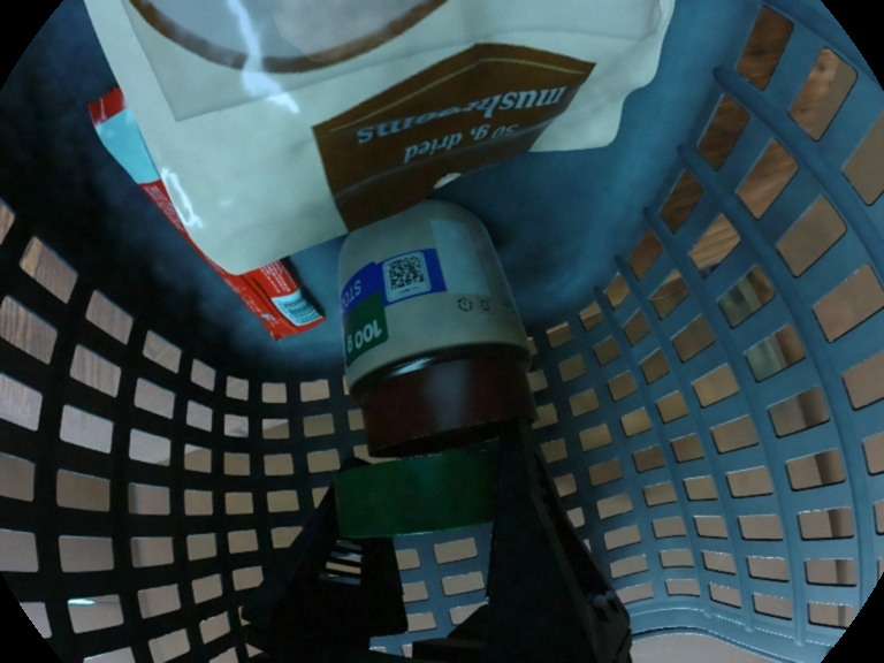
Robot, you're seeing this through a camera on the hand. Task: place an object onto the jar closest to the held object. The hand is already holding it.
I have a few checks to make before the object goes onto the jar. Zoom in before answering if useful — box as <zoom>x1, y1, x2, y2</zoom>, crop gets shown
<zoom>240, 260, 610, 630</zoom>
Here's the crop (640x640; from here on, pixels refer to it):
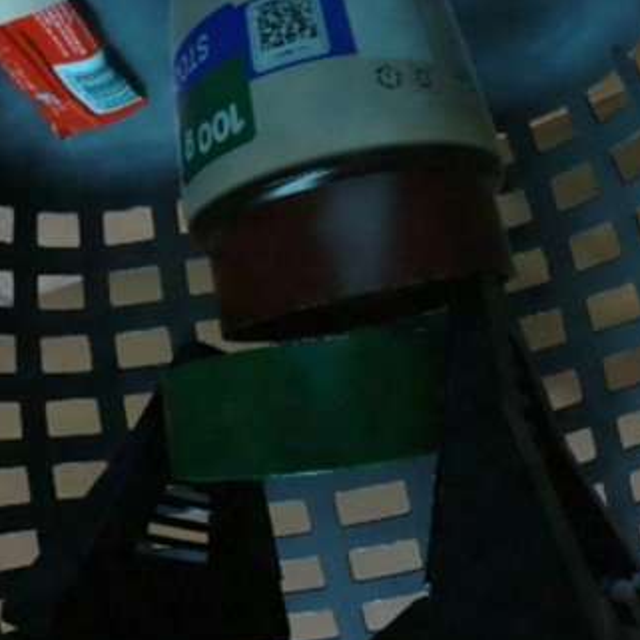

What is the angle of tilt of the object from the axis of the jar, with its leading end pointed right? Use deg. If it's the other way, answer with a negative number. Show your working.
Leading end at (328, 367)
20 mm back along its center line: (341, 462)
If it were straight, that would be at (348, 460)
The difference has a component of 6.5 px left
At about 5.03 px/mm, that's 6.5 / 5.03 = 1.3 mm
Its back end leans asin(1.3 / 20) = 4° that way, so its leading end points right
=> 4

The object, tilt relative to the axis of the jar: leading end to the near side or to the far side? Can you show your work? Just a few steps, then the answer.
If it were straight, the object would be seen about 88° from end-on
It's seen about 82° from end-on
Its back end leans 88 - 82 = 6° to the near side, so its leading end points to the far side
=> Far side
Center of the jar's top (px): (371, 313)
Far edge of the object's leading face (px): (336, 383)
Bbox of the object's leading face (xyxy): [161, 328, 490, 389]
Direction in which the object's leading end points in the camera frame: [-0.14, -0.85, 0.51]
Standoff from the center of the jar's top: 8.5 mm
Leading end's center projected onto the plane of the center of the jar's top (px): (319, 327)
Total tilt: 7 degrees
